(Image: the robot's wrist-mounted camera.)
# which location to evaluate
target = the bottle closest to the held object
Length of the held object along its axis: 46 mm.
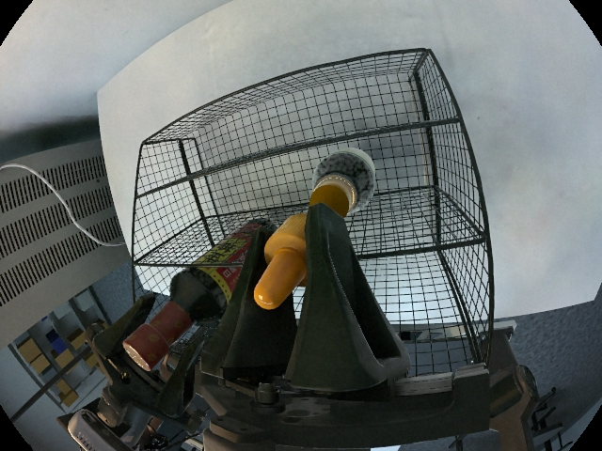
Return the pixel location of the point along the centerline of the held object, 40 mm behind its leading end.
(270, 292)
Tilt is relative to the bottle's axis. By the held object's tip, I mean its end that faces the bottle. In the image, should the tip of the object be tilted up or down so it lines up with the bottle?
down
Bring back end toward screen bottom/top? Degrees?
Toward screen top, 7°
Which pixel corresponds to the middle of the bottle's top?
(329, 204)
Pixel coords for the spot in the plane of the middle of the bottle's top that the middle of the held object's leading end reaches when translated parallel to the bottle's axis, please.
(322, 218)
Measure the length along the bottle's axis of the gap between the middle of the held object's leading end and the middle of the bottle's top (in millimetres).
34.1 mm
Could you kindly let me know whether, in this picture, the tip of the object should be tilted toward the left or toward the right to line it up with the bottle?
The tip should be tilted toward the left.
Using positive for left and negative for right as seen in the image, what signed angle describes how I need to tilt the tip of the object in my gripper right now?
6°
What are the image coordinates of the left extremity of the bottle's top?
(309, 203)
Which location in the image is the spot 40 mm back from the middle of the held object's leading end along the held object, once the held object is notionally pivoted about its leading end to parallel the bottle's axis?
(278, 285)
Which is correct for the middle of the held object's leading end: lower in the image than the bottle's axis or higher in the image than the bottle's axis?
Lower
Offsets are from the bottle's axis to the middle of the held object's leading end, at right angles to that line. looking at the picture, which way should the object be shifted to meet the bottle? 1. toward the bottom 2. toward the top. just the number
2
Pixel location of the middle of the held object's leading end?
(308, 240)
